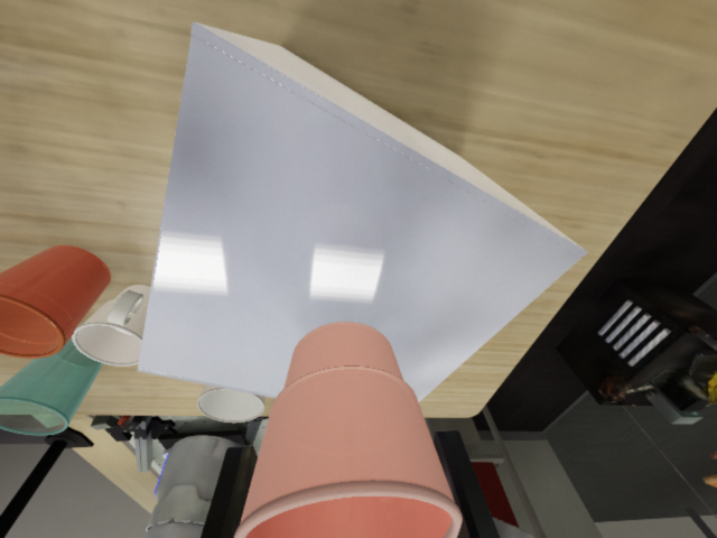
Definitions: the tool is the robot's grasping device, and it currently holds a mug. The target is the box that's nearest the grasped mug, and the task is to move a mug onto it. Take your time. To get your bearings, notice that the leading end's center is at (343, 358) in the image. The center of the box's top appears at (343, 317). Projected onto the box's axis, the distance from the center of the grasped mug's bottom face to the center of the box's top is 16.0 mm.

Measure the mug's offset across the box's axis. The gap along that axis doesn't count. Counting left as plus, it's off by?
1.1 mm
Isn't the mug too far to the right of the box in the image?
No
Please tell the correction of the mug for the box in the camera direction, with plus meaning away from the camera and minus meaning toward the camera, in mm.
-10.9 mm
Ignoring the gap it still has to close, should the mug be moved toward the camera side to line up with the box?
Yes
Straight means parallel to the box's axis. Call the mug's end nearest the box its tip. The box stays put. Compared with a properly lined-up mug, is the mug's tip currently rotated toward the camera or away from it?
The tip is rotated 5° away from the camera.
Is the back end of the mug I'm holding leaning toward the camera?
Yes.
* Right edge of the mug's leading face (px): (392, 354)
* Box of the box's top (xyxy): [135, 19, 589, 422]
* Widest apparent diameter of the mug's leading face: 100 px
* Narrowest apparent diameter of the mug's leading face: 70 px
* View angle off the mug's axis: 48 degrees
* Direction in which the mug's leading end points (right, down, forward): [-0.08, -0.51, 0.86]
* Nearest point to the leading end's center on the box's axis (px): (344, 342)
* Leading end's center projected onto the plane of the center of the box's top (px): (342, 332)
